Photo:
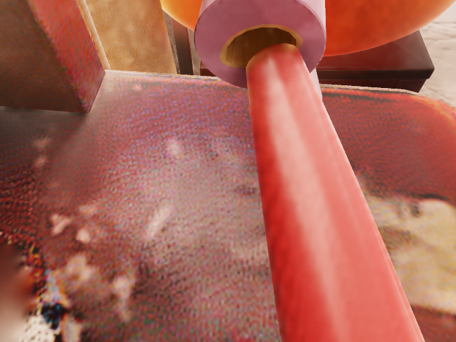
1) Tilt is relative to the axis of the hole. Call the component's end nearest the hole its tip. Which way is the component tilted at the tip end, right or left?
Left
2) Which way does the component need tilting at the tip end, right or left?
Right
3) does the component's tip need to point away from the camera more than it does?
no
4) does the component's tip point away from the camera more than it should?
yes
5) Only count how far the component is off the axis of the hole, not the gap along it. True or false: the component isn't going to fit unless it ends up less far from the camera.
True
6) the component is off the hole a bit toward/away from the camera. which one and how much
away, 1 mm
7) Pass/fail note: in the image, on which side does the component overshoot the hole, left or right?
Right
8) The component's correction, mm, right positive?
-3 mm
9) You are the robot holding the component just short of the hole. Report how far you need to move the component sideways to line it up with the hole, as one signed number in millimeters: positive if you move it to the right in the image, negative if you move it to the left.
-3 mm
